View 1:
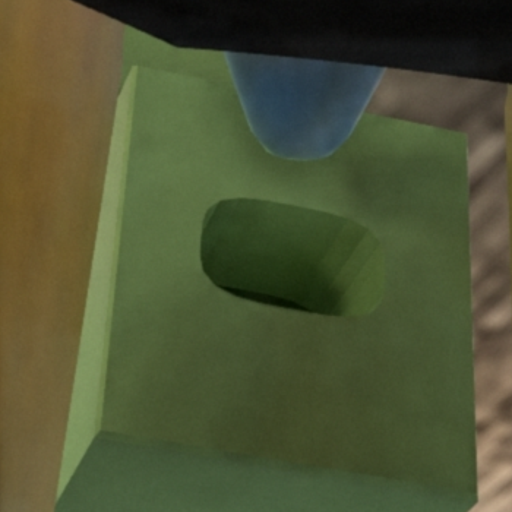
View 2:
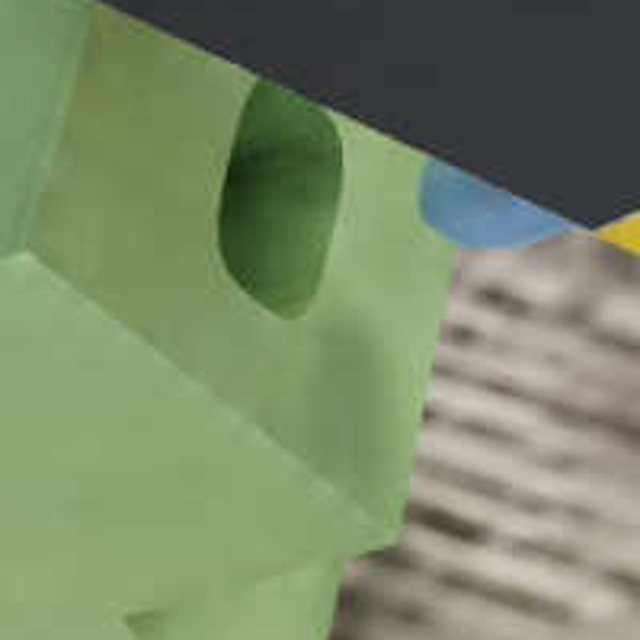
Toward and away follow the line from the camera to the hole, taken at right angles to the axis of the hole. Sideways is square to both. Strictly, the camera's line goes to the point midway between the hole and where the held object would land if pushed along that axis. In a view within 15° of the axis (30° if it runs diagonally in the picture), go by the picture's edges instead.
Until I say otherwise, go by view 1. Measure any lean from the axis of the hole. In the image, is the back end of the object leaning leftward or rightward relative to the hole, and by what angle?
Leftward, 15°

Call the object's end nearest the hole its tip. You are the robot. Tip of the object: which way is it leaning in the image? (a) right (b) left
a

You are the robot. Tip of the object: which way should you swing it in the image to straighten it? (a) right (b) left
b

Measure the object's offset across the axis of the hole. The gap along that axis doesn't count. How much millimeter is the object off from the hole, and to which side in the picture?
4 mm to the left

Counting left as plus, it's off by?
4 mm

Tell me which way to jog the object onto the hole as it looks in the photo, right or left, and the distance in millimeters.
Right, 4 millimeters

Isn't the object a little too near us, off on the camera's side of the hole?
No
